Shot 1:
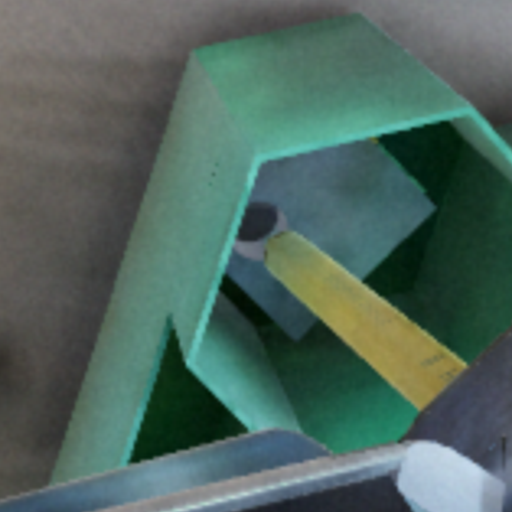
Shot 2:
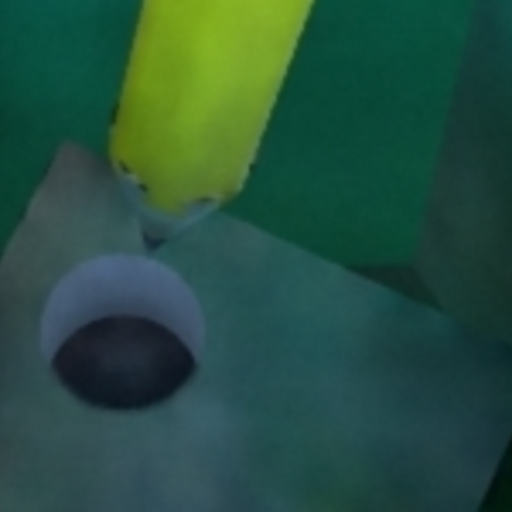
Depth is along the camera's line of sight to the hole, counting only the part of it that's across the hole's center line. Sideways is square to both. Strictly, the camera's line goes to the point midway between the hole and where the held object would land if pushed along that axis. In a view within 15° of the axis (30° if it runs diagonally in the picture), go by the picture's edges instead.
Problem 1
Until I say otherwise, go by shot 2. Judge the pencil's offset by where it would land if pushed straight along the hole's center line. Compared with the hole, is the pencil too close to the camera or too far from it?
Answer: Too far
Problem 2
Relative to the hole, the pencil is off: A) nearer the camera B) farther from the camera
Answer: B
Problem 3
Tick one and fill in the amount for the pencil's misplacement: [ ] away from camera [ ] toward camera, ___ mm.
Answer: Away from camera, 0.8 mm
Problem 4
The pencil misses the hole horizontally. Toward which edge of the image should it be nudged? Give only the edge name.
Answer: left
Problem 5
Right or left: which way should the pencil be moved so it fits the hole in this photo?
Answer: left
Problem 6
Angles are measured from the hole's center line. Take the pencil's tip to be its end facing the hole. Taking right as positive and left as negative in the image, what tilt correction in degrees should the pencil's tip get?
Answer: 6°
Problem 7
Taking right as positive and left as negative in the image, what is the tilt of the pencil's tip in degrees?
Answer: -6°
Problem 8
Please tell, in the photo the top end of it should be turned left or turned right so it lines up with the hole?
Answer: left
